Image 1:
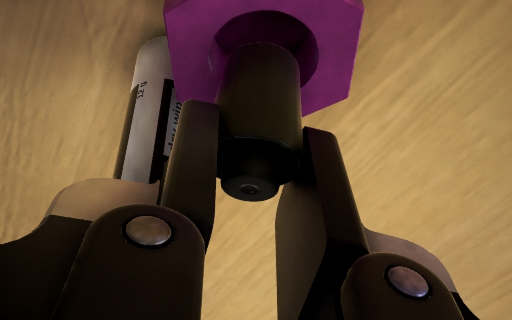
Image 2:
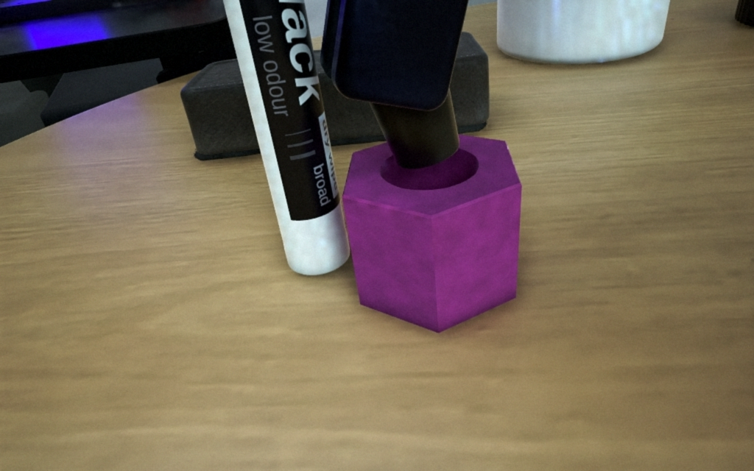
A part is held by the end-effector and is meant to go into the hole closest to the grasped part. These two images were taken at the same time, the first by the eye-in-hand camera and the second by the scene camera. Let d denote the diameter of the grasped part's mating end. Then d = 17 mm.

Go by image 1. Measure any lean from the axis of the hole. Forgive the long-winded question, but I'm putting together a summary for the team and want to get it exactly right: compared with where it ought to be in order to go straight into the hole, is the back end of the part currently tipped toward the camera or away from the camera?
Away

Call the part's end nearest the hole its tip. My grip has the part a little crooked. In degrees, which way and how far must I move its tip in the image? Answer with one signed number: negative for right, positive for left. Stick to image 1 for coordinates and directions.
7°

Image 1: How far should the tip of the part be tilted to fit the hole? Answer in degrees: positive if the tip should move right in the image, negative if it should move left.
-7°

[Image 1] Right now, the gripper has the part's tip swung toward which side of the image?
Right
